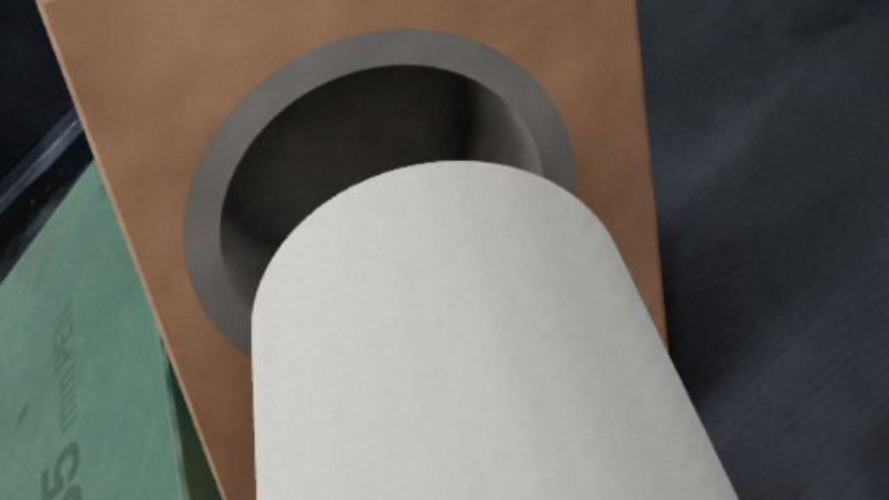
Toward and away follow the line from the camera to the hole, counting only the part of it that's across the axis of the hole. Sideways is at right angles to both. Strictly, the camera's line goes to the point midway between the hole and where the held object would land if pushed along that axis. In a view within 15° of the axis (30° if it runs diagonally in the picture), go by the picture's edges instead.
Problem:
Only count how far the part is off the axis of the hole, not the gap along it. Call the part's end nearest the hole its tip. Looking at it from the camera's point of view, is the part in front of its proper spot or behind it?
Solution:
front
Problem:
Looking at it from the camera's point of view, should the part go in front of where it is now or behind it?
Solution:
behind
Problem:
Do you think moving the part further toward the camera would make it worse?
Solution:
Yes
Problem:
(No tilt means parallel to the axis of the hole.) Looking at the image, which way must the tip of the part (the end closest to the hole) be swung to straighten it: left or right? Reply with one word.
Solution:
left
